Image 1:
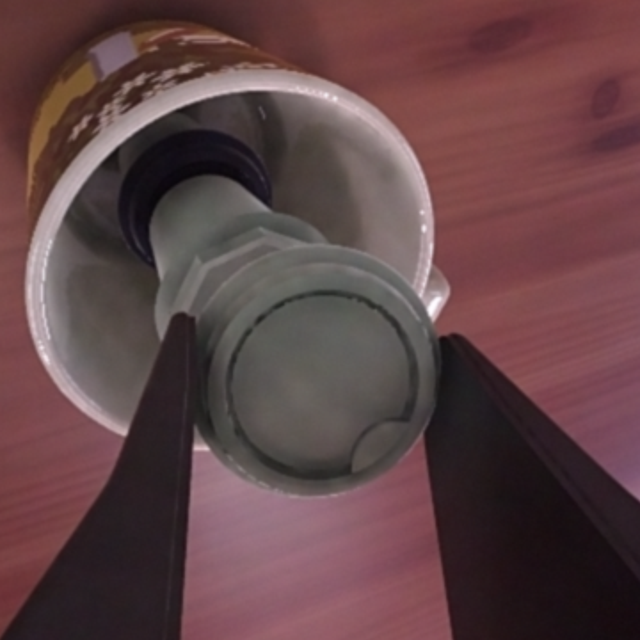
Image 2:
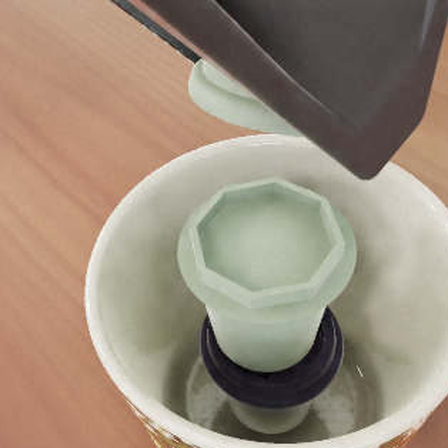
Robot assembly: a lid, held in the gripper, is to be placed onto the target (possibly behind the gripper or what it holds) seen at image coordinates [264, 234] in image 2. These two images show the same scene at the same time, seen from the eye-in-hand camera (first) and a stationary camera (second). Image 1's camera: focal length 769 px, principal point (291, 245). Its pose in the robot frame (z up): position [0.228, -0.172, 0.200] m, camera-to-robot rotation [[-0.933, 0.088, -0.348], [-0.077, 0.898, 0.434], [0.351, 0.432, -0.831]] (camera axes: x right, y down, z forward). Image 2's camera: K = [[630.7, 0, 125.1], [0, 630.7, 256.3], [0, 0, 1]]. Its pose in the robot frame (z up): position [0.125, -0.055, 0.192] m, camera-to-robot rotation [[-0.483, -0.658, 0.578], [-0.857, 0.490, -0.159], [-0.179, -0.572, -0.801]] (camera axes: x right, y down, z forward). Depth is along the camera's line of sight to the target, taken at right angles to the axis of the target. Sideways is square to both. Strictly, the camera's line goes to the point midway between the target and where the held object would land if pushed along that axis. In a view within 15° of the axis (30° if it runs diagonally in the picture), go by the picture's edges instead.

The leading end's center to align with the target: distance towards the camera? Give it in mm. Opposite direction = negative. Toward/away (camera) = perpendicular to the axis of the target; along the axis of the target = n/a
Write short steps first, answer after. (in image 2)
Image 2: leading end at (297, 92), target at (264, 234)
Image 1: leading end at (314, 370), target at (259, 313)
Let g be the gap along the axis, d the offset away from image 2's camera, and s the offset to the right in image 2
s ≈ 5.2 mm
In image 2 it looks 23.4 mm out along the axis: 0.6 g + 0.8 d - 0.03 s = 23.4
In image 1 it looks 10.8 mm out along the axis: 0.6 g - 0.75 d - 0.29 s = 10.8
Solving: g = 29.6 mm, d = 7.3 mm
Answer: 7.3

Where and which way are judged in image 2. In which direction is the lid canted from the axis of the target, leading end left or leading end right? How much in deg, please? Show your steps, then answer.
Leading end at (297, 92)
10 mm back along its center line: (307, 30)
If it were straight, that would be at (300, 41)
The difference has a component of 7.2 px right
At about 6.74 px/mm, that's 7.2 / 6.74 = 1.1 mm
Its back end leans asin(1.1 / 10) = 6° that way, so its leading end points left
Answer: 6 degrees left

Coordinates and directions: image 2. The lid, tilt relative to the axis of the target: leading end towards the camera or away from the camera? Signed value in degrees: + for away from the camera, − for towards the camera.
-21
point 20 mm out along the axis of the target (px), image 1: (299, 378)
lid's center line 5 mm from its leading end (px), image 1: (320, 381)
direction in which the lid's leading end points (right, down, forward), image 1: [-0.15, -0.15, 0.98]
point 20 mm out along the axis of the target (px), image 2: (264, 164)
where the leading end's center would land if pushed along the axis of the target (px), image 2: (291, 206)
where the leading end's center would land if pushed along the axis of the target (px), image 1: (249, 272)

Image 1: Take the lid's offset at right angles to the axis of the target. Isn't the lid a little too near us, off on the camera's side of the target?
Yes

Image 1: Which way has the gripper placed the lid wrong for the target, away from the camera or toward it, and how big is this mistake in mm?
Toward the camera, 8.5 mm.
